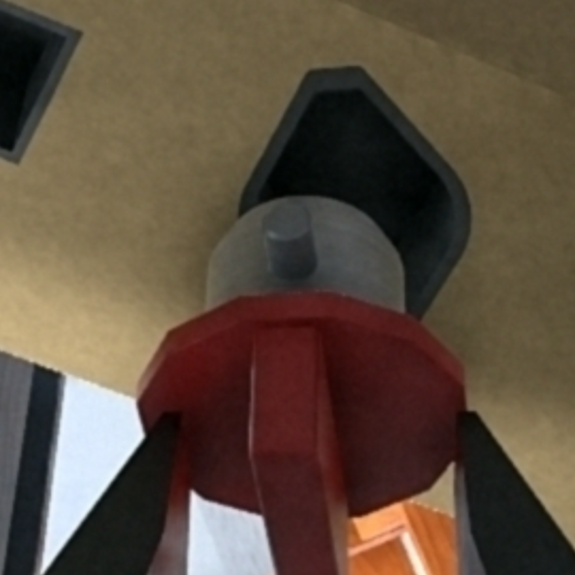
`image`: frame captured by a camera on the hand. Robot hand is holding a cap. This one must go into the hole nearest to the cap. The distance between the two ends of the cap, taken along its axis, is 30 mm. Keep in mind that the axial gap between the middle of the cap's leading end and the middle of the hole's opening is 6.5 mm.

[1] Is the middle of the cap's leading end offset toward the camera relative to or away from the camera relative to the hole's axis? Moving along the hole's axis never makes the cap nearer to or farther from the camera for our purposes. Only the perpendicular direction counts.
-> toward
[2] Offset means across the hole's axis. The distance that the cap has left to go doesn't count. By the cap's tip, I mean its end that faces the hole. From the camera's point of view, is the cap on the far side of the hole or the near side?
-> The near side
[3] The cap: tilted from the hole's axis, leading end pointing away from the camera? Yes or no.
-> no
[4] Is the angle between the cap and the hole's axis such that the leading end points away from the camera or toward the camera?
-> toward
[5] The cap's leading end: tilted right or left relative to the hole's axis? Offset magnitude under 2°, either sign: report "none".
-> none
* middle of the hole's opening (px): (354, 221)
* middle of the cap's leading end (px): (305, 250)
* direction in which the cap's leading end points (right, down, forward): [0.05, -0.66, 0.75]
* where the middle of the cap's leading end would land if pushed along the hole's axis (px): (305, 206)
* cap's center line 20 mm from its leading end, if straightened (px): (306, 407)
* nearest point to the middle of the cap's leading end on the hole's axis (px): (356, 265)
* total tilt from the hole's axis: 9.7°
